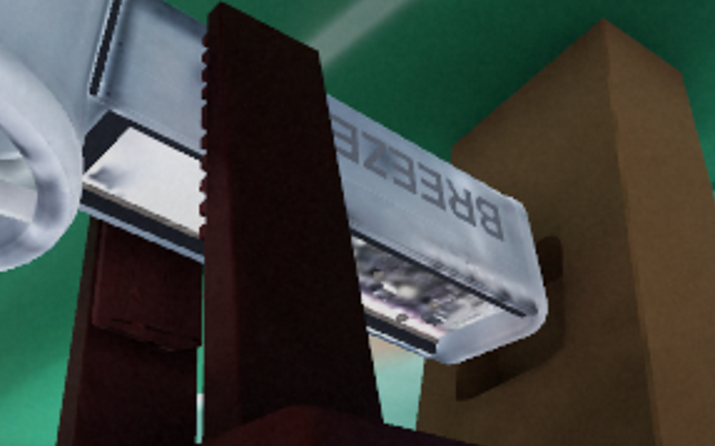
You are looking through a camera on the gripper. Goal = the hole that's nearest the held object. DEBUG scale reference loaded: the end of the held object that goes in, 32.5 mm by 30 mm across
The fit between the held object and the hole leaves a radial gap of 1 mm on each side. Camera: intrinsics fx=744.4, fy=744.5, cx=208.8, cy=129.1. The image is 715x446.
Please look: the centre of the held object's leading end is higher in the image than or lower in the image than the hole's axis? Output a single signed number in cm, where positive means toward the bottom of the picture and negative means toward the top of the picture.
-0.31
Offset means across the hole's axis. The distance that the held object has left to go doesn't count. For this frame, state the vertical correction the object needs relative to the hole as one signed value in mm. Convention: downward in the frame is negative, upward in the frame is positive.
-3.1 mm
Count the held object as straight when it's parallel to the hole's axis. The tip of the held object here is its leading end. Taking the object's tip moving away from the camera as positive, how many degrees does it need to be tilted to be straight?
-18°
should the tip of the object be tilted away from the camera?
no
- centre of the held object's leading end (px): [481, 282]
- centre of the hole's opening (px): [508, 316]
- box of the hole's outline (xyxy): [453, 226, 565, 407]
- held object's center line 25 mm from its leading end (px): [399, 241]
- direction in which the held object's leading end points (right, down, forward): [0.83, 0.42, 0.37]
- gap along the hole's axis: 0.91 cm
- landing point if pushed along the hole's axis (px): [514, 303]
